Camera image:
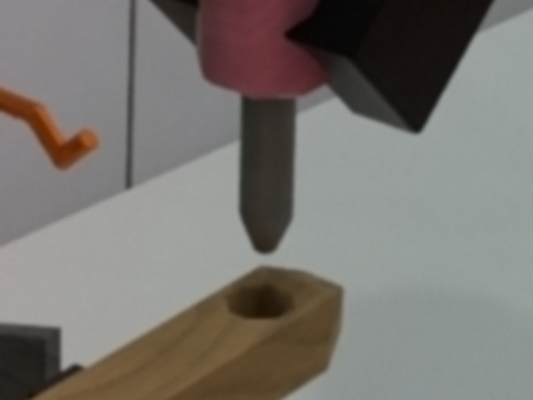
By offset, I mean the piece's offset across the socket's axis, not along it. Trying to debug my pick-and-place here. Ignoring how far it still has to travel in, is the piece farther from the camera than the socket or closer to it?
Farther

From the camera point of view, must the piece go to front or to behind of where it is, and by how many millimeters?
To front, 2 mm
